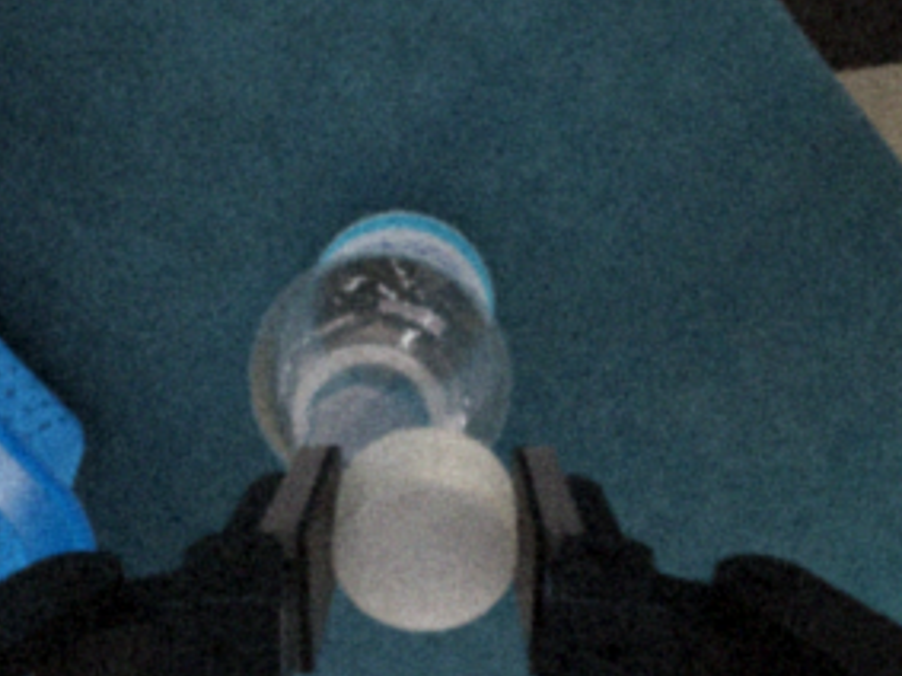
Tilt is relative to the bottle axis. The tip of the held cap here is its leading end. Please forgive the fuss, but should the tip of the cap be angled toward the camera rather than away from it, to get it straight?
No
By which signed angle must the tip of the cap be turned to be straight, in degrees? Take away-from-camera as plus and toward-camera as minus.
+7°
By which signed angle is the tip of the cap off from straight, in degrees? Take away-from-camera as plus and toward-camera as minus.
-7°
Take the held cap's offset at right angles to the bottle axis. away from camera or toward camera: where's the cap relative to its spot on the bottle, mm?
away from camera, 4.2 mm
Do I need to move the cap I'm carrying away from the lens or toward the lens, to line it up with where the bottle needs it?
I need to move it toward the lens.
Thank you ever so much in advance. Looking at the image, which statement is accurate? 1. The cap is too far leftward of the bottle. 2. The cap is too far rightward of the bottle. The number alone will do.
2
